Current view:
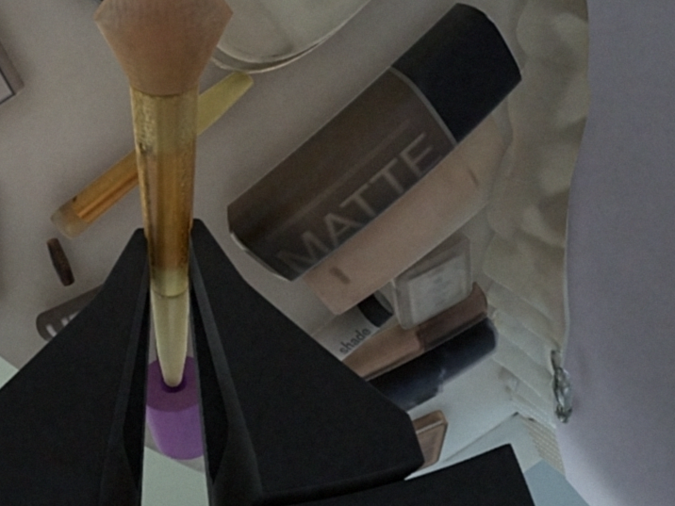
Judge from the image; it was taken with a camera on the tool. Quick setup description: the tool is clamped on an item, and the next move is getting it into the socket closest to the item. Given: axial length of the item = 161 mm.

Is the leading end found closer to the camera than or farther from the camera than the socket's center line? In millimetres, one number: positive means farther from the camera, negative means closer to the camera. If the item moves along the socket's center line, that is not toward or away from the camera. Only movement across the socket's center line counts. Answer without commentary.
-0.1
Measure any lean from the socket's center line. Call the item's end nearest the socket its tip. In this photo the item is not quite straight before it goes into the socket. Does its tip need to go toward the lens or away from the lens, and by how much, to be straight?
Toward the lens, 19°
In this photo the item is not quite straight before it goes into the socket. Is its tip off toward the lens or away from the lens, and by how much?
Away from the lens, 19°
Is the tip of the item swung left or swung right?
It's swung left.
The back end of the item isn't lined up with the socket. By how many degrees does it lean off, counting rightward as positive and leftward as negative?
+3°
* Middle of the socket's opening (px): (173,381)
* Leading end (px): (172,379)
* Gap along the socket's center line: 1.8 mm
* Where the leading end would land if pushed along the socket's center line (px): (173,382)
